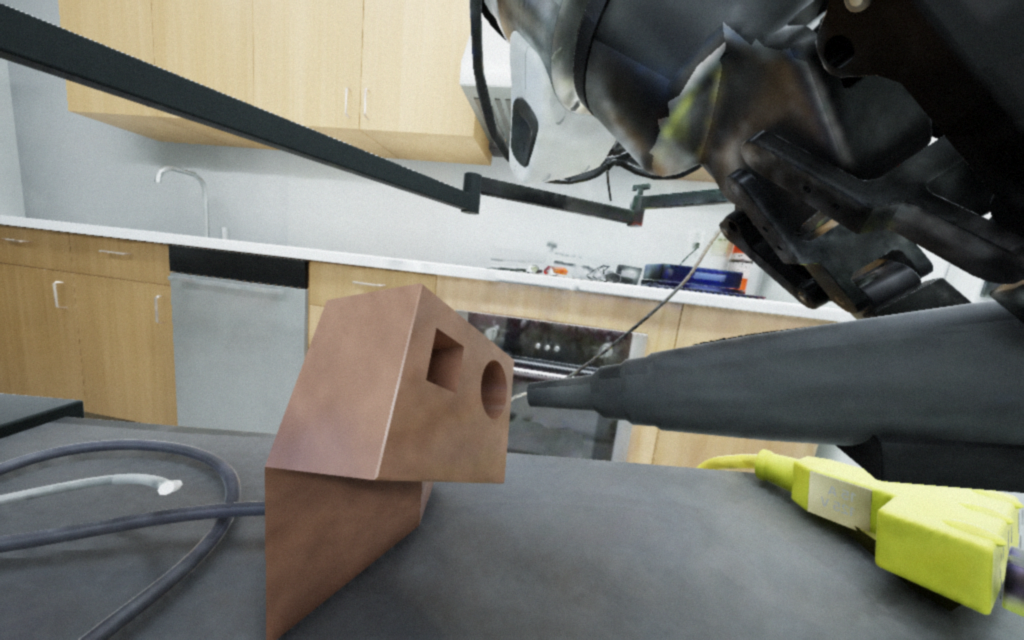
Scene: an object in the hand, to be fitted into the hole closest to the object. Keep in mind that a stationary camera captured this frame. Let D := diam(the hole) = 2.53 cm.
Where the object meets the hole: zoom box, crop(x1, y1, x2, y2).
crop(420, 180, 770, 530)
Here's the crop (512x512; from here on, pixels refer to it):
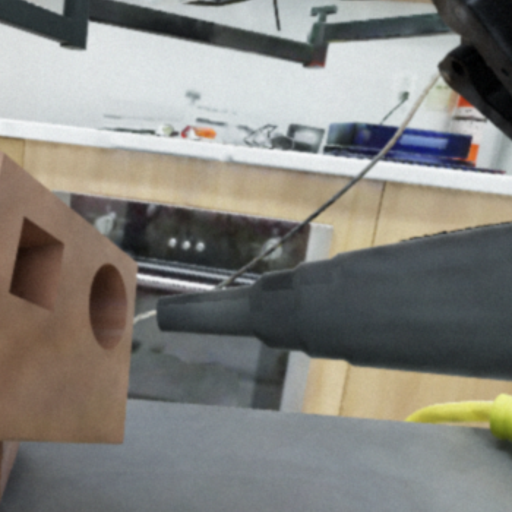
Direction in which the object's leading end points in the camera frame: [-0.92, 0.12, 0.38]
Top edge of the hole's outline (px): [109, 263]
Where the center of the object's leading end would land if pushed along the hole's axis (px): [112, 314]

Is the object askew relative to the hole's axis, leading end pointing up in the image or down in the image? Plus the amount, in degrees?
1° down
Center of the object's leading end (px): [162, 314]

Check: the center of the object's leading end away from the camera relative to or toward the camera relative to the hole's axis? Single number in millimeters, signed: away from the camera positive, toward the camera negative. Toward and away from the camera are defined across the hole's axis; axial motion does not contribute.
2

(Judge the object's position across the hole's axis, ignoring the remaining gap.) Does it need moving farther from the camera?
No.
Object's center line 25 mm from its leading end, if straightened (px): [249, 313]
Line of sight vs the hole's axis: 63°

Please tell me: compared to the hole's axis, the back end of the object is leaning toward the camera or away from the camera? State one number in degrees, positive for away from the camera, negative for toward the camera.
1
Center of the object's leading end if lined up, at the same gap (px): [159, 304]
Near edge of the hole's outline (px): [89, 305]
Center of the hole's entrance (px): [109, 305]
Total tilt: 2°
